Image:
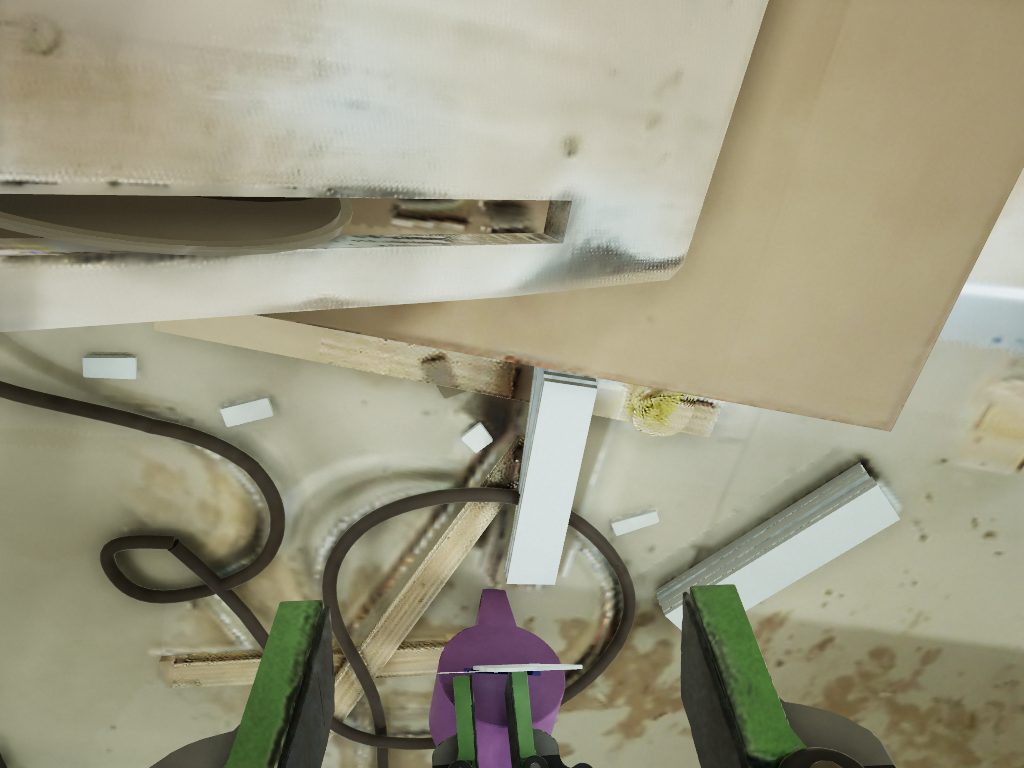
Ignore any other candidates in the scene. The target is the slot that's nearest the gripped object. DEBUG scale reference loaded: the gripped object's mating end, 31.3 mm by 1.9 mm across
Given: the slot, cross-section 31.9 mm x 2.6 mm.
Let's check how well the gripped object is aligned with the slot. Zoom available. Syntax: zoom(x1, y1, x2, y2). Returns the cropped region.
zoom(370, 420, 660, 710)
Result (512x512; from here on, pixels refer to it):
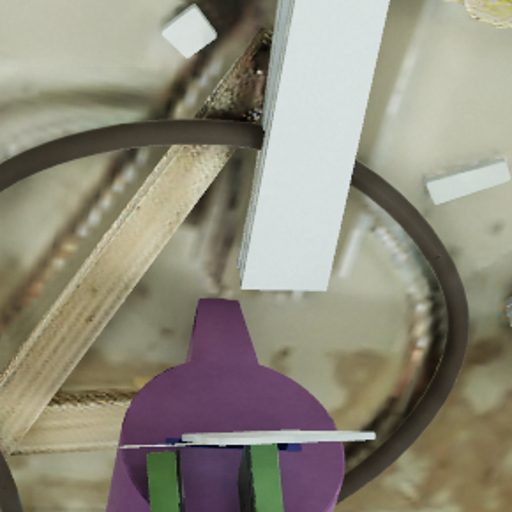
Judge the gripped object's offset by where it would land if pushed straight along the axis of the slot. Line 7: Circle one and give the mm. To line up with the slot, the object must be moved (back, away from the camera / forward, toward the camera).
Forward, toward the camera, 1.8 mm
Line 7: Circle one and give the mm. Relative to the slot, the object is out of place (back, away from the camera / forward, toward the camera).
Back, away from the camera, 1.8 mm
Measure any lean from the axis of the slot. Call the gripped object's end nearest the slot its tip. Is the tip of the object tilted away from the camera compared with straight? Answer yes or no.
yes
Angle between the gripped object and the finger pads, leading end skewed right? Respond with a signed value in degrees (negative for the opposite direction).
-2
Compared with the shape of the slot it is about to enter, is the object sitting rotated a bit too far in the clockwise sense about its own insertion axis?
No
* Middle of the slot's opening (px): [233, 444]
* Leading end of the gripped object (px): [235, 435]
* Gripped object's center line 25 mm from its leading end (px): [244, 436]
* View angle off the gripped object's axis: 5°
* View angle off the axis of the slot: 40°
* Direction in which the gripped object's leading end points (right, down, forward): [-0.10, 0.29, 0.95]
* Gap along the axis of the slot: 1.8 mm
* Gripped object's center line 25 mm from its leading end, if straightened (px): [250, 376]
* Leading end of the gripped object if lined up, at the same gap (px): [234, 440]
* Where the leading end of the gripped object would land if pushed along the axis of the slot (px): [234, 439]
